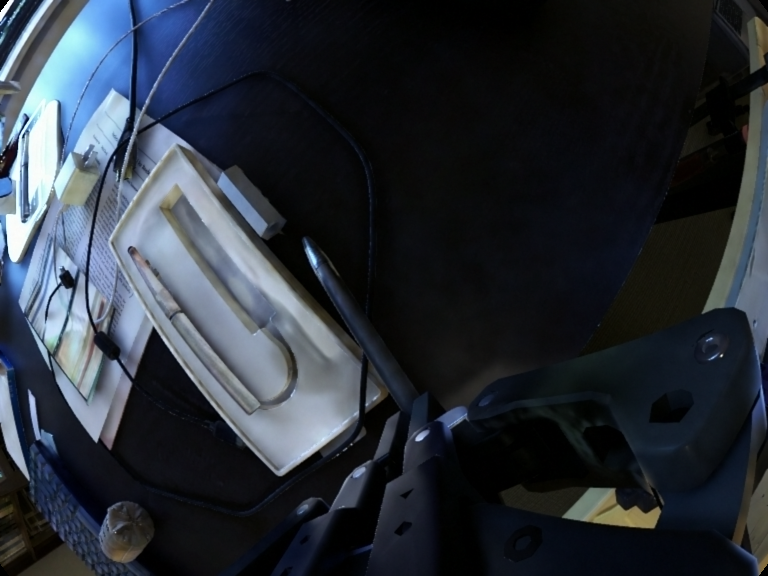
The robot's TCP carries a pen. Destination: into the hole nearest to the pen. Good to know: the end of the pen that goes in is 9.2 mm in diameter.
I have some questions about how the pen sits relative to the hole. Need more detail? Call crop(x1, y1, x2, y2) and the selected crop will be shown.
crop(260, 180, 380, 300)
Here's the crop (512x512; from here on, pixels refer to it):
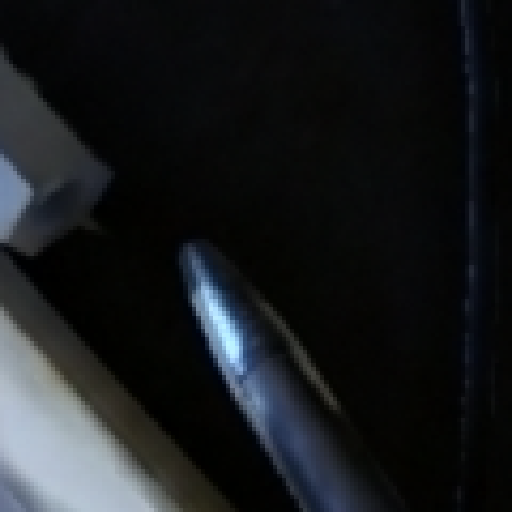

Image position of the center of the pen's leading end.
[195, 251]

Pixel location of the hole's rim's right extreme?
[90, 179]

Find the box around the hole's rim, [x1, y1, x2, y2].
[28, 177, 92, 236]

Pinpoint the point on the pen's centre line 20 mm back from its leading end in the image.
[268, 370]

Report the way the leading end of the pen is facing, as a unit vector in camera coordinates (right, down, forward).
[-0.53, -0.74, 0.41]

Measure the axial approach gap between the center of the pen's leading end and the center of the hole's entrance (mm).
16.0

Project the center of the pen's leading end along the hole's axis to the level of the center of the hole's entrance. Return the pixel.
[113, 162]

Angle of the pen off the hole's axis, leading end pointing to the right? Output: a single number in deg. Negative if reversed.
+9

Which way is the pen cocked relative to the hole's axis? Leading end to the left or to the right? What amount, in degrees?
9 degrees right

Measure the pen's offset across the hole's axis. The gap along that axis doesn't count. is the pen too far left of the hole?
no

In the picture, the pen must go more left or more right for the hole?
More left

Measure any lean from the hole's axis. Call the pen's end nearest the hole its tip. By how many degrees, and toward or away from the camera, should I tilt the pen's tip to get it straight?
21 degrees, toward the camera.

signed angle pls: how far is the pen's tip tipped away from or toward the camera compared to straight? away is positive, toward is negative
+21°
